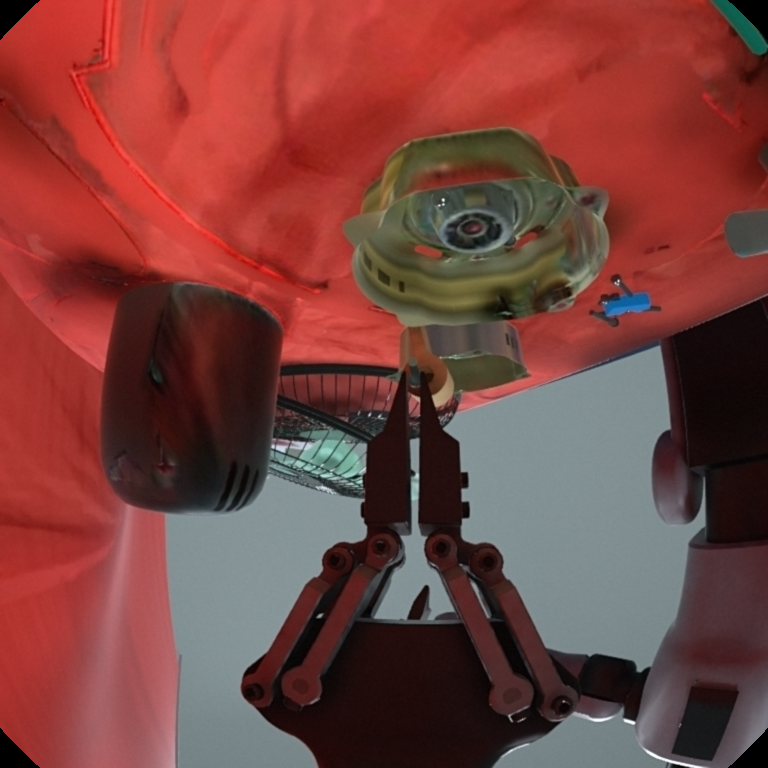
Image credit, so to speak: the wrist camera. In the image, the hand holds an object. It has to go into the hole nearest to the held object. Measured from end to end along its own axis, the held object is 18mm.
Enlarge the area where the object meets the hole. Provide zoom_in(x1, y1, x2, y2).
zoom_in(360, 330, 460, 430)
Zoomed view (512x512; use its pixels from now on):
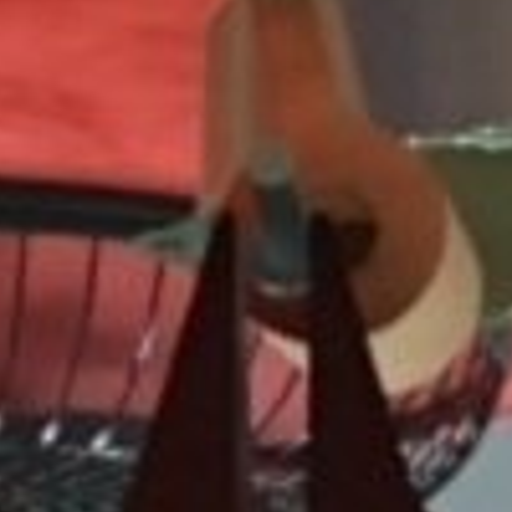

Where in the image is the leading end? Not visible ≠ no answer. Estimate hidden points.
(288, 265)

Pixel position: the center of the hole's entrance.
(329, 230)

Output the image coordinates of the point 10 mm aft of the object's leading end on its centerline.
(278, 211)

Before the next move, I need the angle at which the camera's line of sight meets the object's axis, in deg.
23.4°

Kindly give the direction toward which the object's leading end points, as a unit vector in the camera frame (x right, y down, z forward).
[0.15, 0.39, 0.91]

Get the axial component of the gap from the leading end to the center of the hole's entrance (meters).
0.0041 m

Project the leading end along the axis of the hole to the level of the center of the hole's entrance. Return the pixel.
(300, 278)

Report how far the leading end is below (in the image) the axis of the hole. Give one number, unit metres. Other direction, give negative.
+0.0038

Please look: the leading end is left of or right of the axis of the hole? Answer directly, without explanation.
Left

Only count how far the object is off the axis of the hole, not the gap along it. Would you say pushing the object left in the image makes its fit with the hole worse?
Yes

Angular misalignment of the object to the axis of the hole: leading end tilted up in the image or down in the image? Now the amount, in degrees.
Down, 7.4°

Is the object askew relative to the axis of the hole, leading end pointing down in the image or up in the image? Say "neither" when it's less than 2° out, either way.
Down
